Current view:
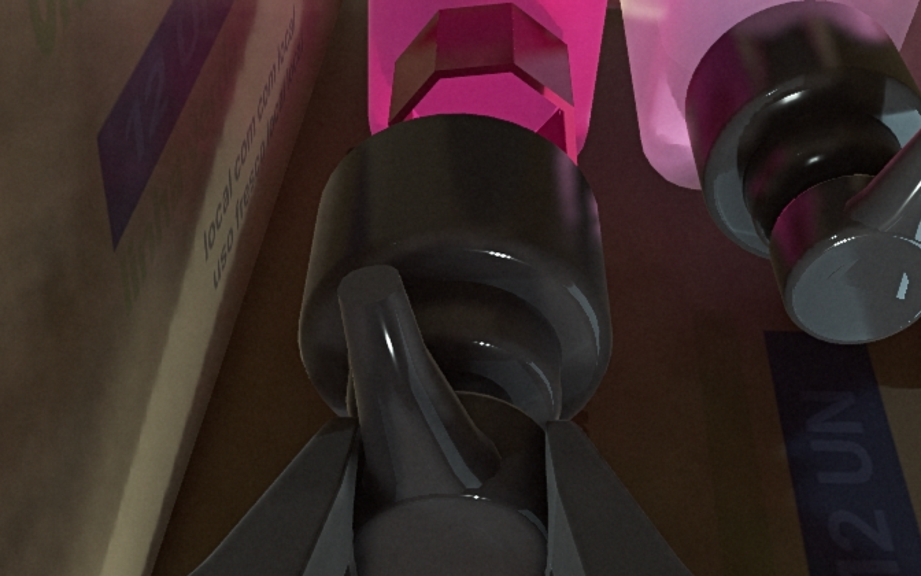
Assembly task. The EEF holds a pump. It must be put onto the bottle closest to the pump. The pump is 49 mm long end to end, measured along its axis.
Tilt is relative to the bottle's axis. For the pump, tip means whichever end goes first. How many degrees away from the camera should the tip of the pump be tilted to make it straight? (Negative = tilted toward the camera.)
2°

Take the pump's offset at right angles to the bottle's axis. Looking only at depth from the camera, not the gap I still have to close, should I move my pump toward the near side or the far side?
Toward the far side.

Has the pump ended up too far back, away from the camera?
No

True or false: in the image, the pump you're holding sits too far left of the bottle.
True

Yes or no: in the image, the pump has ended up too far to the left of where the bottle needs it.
Yes
